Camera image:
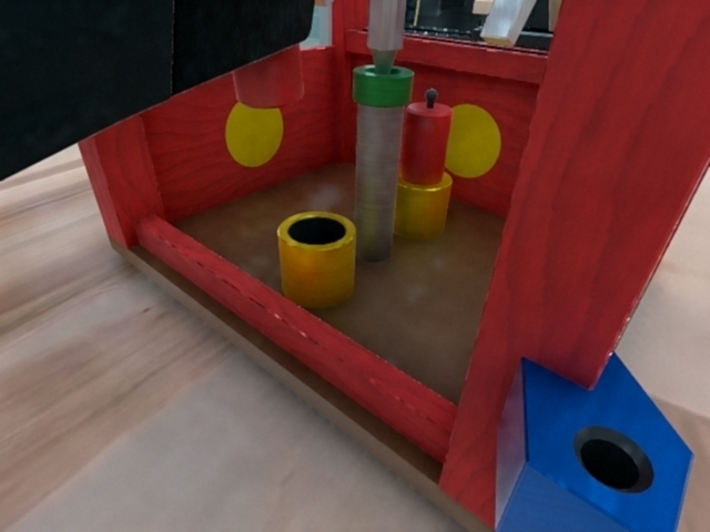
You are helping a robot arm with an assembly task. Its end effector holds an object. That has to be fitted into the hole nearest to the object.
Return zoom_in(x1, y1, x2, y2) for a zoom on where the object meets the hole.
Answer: zoom_in(170, 10, 430, 270)
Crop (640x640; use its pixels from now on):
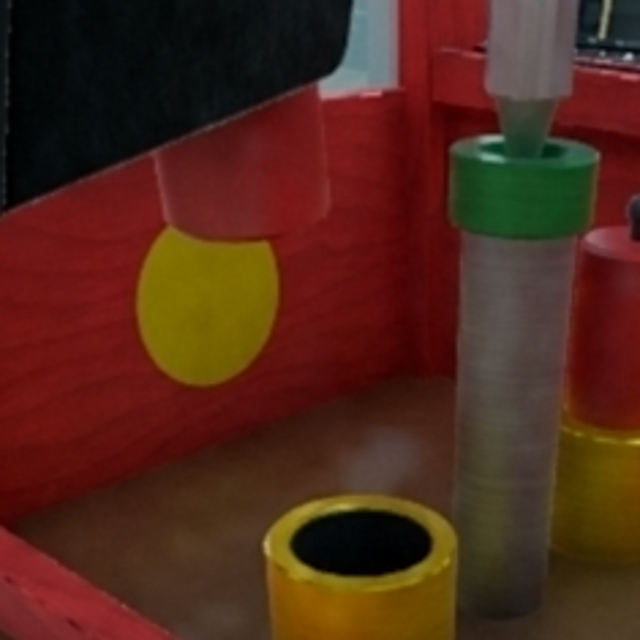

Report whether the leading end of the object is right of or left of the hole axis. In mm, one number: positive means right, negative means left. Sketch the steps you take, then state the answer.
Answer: Lower end at [249, 219], hole at [361, 538]
Gap along the axis ≈ 32.3 mm
Pushed straight in, it lands at [273, 545]
Its miss has a component of 88.0 px left
Scale that way ≈ 9.7 px/mm
Offset = 88.0 / 9.7 = 9.1 mm
Final answer: -9.1

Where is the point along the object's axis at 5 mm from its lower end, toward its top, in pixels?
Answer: [241, 157]

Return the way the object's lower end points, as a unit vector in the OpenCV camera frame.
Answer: [0.02, 0.79, 0.62]

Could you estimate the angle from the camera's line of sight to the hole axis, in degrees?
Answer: 61

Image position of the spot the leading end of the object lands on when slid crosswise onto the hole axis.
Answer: [354, 217]

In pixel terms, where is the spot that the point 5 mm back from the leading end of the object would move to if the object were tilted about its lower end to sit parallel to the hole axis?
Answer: [245, 157]
